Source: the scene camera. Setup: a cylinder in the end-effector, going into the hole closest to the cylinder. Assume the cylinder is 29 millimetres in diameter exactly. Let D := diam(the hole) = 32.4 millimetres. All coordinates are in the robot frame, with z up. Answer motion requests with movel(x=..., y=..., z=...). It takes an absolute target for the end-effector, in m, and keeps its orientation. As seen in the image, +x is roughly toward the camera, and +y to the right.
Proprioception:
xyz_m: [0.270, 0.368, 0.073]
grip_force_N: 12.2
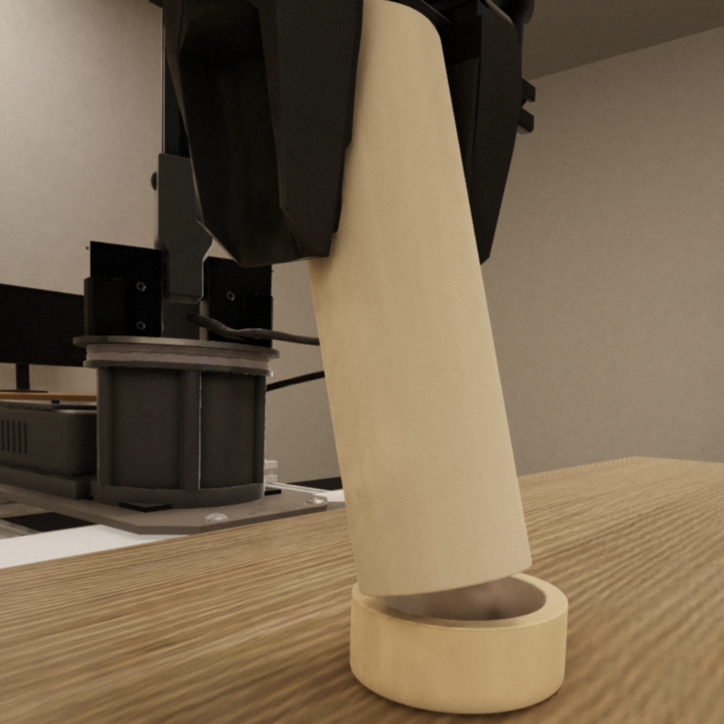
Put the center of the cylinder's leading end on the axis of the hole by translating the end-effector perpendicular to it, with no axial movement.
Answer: movel(x=0.255, y=0.370, z=0.073)
